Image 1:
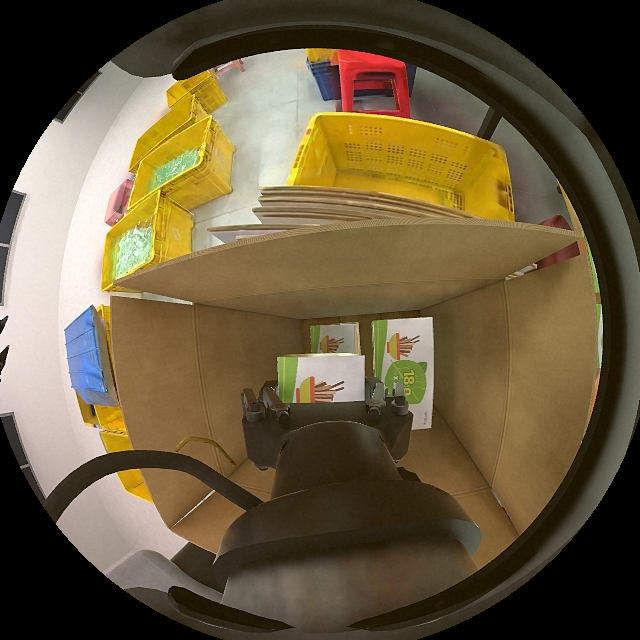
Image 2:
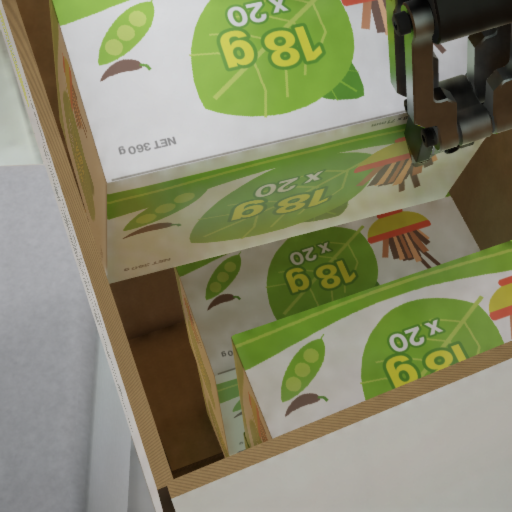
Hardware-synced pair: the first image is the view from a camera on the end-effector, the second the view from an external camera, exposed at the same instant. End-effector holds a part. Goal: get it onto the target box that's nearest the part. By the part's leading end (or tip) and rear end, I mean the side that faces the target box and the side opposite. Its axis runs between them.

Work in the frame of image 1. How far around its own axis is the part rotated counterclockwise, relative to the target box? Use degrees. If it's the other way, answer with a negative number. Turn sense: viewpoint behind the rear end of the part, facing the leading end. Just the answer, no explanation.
0
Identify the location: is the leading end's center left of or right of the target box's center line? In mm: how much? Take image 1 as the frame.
1 mm left
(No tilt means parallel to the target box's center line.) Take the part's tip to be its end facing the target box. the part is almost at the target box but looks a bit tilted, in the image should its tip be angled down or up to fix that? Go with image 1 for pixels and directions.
its tip should be angled up.
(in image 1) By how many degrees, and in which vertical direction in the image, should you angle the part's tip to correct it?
6° up
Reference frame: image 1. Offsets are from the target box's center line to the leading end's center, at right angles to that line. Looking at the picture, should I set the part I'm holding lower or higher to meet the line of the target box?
higher
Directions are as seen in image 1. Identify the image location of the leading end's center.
(319, 409)
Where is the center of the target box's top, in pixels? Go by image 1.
(333, 368)
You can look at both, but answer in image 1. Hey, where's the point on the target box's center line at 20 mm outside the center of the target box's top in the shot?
(331, 371)
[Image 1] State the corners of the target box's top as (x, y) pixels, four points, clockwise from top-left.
(309, 325), (354, 324), (356, 410), (312, 408)
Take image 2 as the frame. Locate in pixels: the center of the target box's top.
(332, 266)
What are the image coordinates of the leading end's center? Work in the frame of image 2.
(253, 160)
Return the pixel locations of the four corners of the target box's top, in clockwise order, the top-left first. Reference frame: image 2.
(169, 250), (437, 168), (500, 284), (214, 375)
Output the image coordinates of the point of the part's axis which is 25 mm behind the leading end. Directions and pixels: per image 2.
(261, 131)
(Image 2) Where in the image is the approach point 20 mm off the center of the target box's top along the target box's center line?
(332, 243)
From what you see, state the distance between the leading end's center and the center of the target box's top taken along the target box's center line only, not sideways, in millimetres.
95
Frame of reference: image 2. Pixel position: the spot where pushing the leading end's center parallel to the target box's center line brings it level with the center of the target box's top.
(263, 284)
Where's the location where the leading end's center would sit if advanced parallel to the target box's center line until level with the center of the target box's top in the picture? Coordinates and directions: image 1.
(332, 388)
